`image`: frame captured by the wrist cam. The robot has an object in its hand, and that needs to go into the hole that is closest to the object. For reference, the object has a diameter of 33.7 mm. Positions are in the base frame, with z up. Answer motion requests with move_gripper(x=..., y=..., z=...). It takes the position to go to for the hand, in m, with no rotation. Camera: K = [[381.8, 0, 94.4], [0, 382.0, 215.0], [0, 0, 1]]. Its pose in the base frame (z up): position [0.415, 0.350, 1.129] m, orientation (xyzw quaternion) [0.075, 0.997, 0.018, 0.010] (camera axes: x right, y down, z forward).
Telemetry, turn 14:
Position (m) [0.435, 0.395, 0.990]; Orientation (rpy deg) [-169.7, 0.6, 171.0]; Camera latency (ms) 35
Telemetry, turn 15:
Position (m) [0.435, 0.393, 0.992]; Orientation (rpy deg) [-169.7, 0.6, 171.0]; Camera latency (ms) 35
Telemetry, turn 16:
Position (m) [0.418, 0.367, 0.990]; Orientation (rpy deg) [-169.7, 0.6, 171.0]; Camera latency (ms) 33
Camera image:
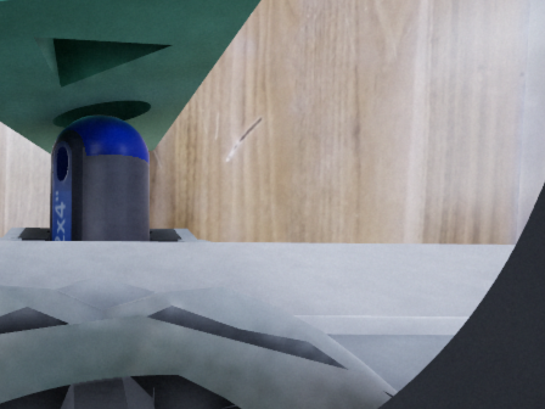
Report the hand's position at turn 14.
[0.435, 0.395, 0.990]
